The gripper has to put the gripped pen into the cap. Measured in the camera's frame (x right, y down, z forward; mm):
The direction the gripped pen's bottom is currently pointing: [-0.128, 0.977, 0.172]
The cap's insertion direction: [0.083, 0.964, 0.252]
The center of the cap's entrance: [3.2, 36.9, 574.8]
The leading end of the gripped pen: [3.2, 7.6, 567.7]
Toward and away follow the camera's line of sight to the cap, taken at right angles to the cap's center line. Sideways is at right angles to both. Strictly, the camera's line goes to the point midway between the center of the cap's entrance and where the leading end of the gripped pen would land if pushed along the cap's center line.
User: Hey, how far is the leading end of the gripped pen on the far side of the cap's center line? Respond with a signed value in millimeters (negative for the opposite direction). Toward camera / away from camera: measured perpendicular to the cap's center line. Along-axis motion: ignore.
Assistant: 0.5
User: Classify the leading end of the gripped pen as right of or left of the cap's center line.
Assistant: right
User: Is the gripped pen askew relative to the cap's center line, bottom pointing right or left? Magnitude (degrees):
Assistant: left, 12°
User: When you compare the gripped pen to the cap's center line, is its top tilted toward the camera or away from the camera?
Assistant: away
